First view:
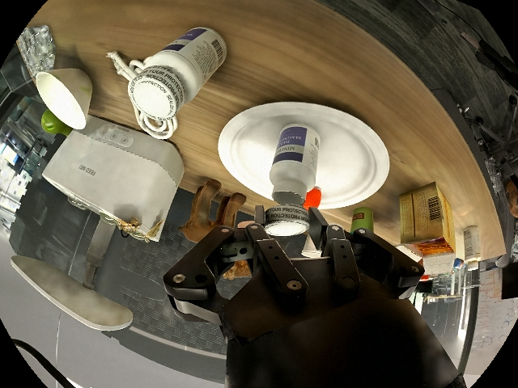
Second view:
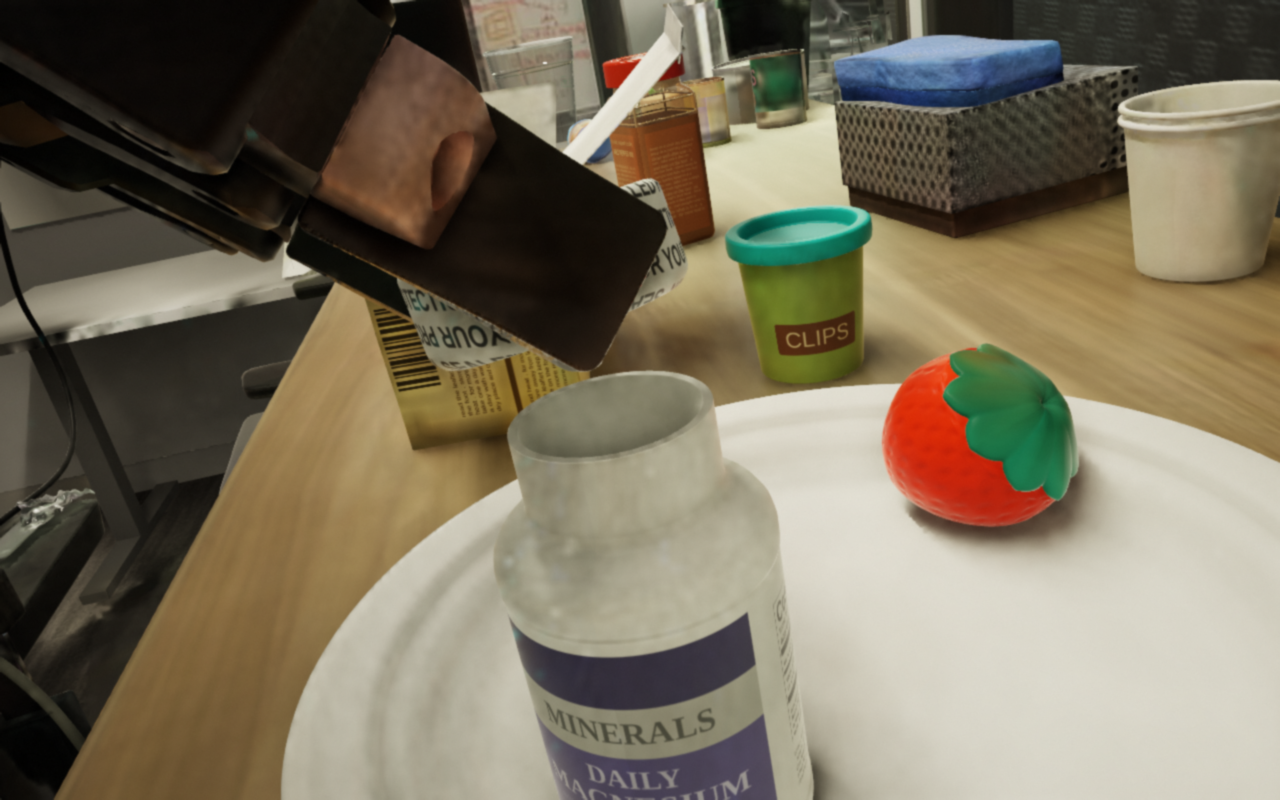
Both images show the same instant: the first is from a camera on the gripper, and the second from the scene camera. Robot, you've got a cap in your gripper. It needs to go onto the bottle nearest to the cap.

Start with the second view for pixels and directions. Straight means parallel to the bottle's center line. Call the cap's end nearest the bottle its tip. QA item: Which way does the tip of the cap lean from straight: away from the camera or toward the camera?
The tip leans 12° toward the camera.

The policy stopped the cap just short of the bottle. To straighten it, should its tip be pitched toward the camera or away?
Its tip should be pitched away from the camera.

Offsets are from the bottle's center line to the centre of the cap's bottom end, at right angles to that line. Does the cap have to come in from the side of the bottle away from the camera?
No

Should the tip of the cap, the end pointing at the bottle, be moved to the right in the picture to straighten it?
No

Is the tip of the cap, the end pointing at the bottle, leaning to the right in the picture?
Yes

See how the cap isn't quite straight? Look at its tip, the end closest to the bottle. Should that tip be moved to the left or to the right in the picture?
Left

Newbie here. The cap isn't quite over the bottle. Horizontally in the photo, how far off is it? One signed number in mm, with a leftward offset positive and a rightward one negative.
+3.8 mm
